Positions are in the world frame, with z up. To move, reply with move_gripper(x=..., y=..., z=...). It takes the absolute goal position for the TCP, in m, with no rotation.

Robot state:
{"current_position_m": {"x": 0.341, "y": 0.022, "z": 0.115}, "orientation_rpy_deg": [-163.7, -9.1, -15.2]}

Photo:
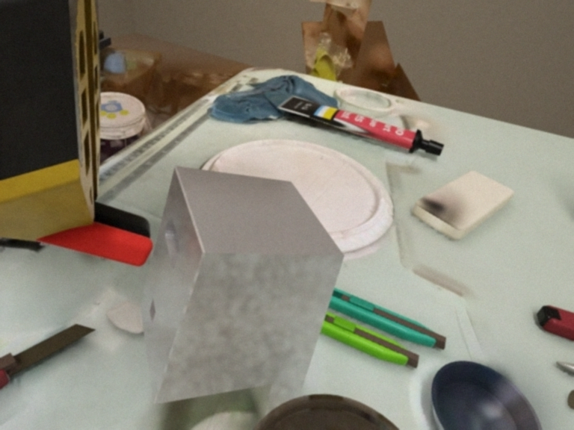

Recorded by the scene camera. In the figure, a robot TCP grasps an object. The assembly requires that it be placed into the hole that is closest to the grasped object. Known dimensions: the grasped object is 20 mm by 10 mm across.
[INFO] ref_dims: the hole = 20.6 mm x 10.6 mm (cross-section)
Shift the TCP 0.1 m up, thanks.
move_gripper(x=0.341, y=0.022, z=0.215)
